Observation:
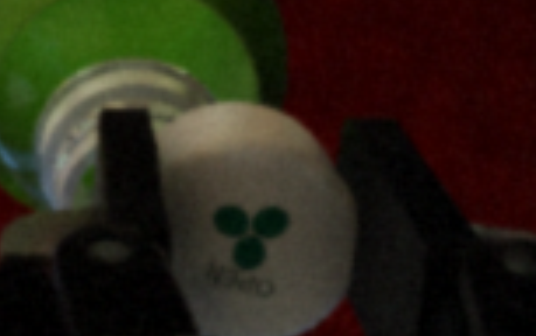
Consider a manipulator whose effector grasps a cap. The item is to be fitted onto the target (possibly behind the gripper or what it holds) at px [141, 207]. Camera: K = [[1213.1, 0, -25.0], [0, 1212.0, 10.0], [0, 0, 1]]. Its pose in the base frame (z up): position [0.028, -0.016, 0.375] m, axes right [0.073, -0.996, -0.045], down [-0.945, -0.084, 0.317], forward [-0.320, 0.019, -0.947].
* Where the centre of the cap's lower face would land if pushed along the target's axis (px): [224, 181]
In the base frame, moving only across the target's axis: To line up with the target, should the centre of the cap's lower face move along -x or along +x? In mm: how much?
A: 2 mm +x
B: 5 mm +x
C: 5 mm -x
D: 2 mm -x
C
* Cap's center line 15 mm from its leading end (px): [247, 240]
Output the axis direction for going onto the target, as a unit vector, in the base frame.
[0.00, 0.00, -1.00]
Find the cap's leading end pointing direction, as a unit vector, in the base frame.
[-0.10, -0.02, -0.99]
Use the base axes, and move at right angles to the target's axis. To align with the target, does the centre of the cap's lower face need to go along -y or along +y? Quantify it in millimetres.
+y, 12 mm
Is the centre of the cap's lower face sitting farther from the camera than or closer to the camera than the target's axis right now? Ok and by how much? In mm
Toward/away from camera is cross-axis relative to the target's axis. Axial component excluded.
Closer, 1 mm
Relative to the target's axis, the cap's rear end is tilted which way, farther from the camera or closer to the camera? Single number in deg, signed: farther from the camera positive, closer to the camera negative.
-6
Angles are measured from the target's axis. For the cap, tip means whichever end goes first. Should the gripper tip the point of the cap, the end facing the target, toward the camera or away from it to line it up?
Toward the camera
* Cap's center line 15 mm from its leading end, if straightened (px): [247, 250]
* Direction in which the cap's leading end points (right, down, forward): [0.05, -0.22, 0.97]
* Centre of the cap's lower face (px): [230, 198]
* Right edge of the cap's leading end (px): [332, 174]
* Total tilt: 6°
